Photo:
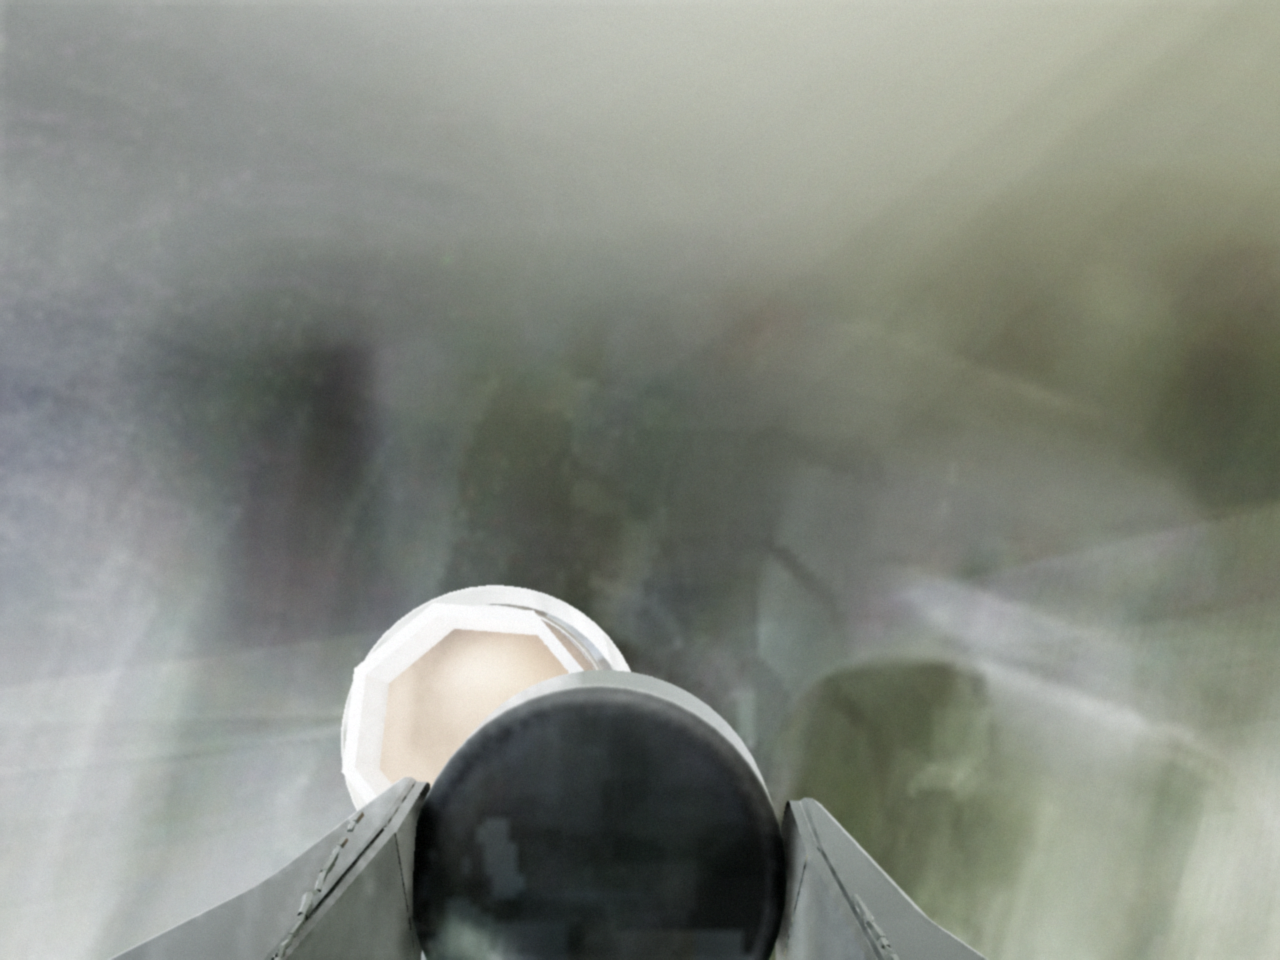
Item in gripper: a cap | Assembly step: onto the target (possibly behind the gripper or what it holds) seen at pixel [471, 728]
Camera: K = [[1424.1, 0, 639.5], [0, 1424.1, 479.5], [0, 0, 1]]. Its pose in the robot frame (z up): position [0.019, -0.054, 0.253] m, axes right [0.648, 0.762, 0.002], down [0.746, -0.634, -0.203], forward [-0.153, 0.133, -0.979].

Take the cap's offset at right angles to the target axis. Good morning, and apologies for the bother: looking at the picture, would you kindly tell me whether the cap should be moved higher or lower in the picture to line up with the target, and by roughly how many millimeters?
Higher, by 12 mm

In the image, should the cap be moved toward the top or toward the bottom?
Top

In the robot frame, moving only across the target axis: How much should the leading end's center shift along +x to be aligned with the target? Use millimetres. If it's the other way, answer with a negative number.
-20

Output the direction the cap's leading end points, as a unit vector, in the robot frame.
[-0.11, 0.11, -0.99]

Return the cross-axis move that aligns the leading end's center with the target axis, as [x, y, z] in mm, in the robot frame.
[-19.6, -4.1, 0.0]

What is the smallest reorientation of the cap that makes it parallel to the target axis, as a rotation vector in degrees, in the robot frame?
[-6, -6, 0]

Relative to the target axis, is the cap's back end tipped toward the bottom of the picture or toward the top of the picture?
Down

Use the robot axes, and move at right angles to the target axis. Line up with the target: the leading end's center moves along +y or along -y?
-y
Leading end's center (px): [604, 840]
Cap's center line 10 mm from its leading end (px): [600, 860]
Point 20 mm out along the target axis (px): [449, 722]
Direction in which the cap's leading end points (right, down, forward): [0.01, 0.05, 1.00]
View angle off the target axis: 7°
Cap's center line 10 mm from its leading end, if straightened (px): [601, 845]
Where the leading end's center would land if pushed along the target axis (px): [606, 836]
